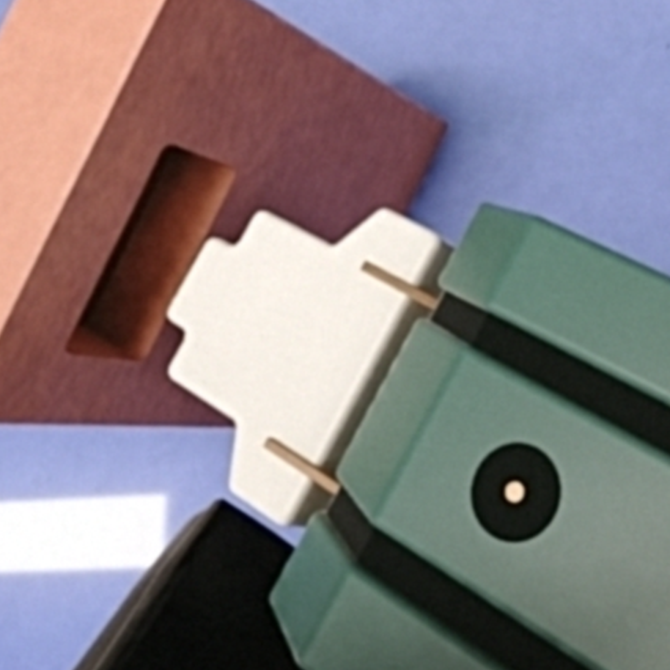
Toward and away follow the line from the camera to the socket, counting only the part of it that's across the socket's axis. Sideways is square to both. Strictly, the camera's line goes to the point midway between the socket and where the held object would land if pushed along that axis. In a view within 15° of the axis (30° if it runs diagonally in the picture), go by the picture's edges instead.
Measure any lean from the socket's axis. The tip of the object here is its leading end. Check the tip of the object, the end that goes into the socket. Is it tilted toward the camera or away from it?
Away from it
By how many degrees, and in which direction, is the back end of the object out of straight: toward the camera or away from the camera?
5°, toward the camera
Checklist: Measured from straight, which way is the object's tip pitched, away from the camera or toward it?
The tip is pitched 5° away from the camera.
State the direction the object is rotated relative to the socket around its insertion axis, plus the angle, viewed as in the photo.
clockwise, 5°
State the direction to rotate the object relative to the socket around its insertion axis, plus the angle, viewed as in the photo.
counterclockwise, 5°
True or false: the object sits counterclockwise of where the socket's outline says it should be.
False.
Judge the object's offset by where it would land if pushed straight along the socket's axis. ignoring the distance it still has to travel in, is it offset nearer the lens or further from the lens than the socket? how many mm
nearer the lens, 2.5 mm
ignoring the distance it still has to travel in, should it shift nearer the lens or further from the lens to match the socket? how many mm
further from the lens, 2.5 mm
